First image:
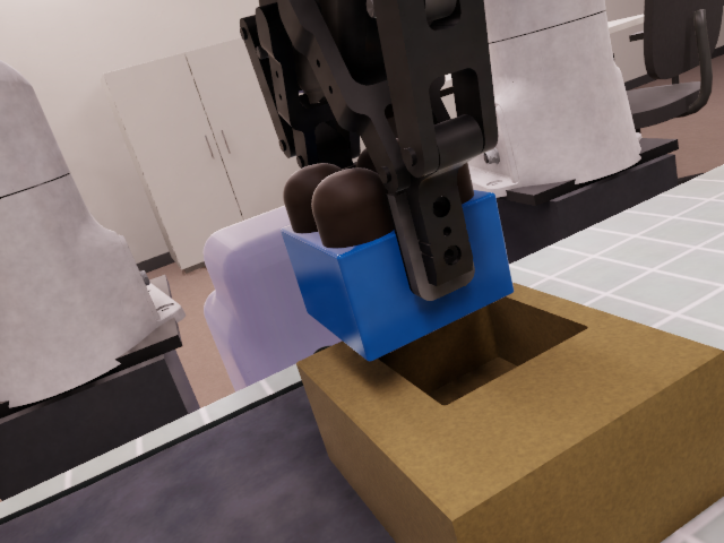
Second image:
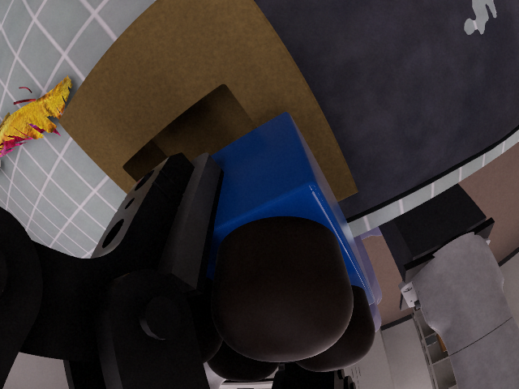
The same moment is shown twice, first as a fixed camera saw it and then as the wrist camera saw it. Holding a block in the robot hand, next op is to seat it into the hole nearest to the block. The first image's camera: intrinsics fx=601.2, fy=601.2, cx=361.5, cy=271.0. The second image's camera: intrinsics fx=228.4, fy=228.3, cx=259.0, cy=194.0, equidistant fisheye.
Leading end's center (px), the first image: [403, 303]
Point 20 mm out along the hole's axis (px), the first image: [455, 291]
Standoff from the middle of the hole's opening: 18 mm
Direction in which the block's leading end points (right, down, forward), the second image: [-0.01, -0.62, 0.79]
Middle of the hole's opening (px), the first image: [467, 337]
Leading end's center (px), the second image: [256, 214]
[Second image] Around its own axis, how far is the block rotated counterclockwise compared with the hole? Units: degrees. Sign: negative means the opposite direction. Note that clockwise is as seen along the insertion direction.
-0.4
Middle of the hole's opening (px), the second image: [210, 181]
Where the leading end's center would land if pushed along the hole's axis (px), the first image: [414, 343]
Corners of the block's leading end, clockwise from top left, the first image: [306, 312], [428, 259], [516, 292], [369, 363]
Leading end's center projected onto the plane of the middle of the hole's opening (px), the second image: [256, 187]
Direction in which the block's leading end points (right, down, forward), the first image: [0.26, 0.91, 0.34]
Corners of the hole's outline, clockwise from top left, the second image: [121, 167], [224, 82], [303, 196], [204, 242]
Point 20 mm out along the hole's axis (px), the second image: [202, 210]
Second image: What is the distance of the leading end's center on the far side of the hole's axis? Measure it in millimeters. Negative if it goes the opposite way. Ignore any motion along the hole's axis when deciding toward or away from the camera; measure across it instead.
0
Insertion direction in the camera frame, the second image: [-0.02, -0.62, 0.78]
